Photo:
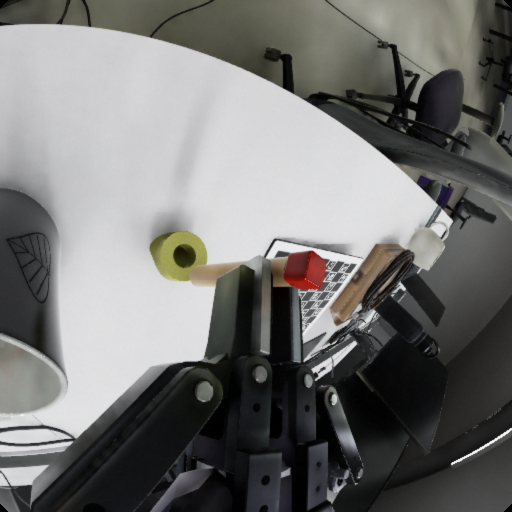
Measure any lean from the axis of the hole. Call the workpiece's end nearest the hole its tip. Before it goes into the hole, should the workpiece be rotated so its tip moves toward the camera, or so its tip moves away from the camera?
It should be rotated so its tip moves away from the camera.
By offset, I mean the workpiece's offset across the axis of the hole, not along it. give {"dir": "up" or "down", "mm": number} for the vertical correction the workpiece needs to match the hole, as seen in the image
{"dir": "up", "mm": 14.4}
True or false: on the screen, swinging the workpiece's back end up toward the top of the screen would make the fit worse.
False
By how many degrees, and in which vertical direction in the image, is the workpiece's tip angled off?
2° up
